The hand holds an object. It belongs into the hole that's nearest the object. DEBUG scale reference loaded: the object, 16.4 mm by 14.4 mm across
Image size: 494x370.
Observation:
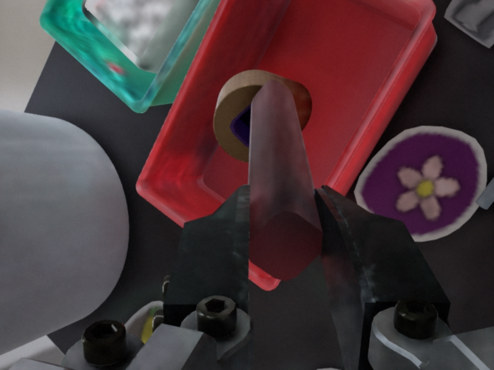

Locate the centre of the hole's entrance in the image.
[255, 125]
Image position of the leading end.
[272, 100]
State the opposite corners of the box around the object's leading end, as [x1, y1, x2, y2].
[251, 79, 292, 120]
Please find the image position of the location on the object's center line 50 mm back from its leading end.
[275, 139]
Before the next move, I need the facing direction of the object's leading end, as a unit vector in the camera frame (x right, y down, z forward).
[0.02, -0.42, 0.91]
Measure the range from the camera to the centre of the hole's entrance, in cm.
23.5 cm
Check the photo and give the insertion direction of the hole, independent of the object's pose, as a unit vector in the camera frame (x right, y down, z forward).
[0.02, -0.45, 0.89]
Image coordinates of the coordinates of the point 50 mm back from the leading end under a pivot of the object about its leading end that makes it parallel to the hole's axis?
[275, 142]
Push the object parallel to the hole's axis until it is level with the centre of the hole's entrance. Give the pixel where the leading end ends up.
[272, 99]
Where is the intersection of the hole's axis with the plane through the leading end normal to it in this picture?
[255, 126]
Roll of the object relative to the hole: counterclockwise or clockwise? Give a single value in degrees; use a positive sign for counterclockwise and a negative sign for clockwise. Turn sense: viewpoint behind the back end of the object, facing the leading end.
8.2
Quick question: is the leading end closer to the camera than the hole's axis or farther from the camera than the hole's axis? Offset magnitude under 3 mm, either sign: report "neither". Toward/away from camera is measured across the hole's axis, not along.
closer
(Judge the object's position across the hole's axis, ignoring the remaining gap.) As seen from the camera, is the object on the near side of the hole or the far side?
near
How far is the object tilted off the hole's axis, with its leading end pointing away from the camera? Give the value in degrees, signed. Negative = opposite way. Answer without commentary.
1.5
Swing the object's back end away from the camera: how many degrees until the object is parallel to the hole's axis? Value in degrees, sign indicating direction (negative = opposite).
1.5
